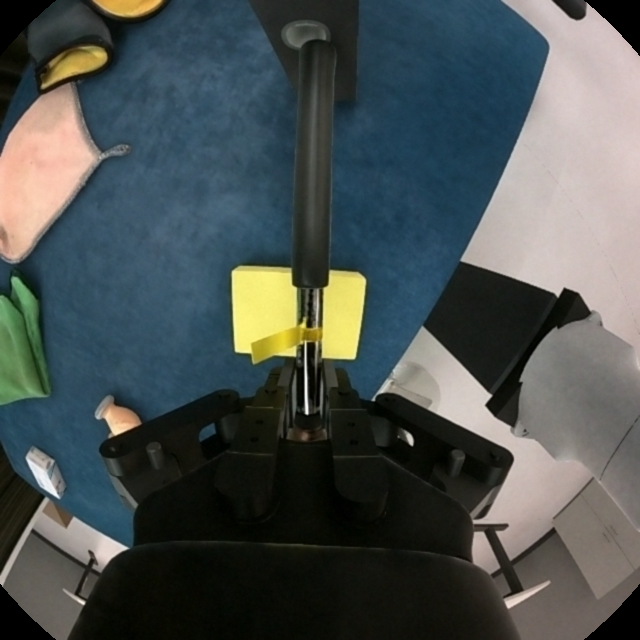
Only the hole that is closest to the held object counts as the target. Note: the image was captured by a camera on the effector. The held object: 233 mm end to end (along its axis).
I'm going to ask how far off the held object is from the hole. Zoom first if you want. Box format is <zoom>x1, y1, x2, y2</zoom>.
<zoom>210, 0, 420, 210</zoom>
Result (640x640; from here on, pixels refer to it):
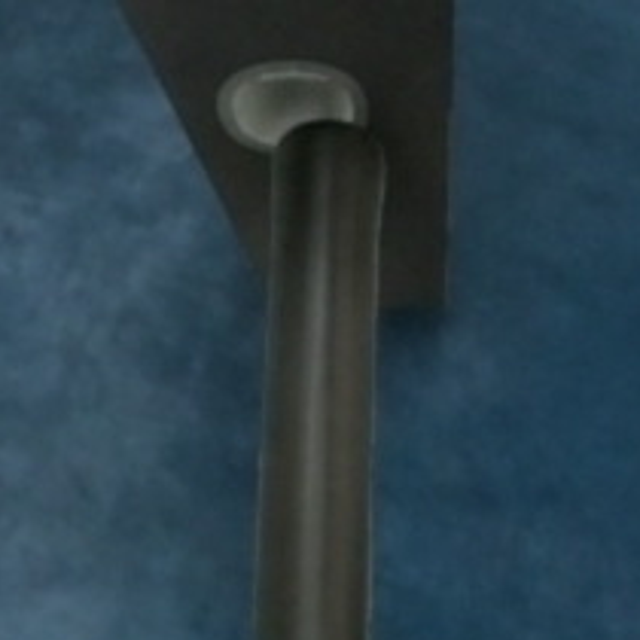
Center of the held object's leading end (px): (329, 153)
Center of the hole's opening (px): (293, 111)
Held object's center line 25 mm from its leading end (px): (324, 257)
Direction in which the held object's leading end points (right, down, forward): [0.03, -0.97, -0.23]
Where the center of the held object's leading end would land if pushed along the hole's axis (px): (329, 132)
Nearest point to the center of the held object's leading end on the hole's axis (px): (292, 133)
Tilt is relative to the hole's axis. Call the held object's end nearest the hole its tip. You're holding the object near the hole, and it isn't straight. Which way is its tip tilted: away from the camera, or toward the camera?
away
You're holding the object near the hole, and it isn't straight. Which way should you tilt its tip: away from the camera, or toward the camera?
toward
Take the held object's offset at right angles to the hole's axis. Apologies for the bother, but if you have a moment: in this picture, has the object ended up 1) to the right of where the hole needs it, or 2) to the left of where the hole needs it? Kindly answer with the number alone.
1
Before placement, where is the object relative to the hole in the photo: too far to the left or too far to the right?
It's too far to the right.
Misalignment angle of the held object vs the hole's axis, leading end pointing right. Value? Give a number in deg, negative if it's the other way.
1
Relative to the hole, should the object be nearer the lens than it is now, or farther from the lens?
Nearer
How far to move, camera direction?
7 mm toward the camera.
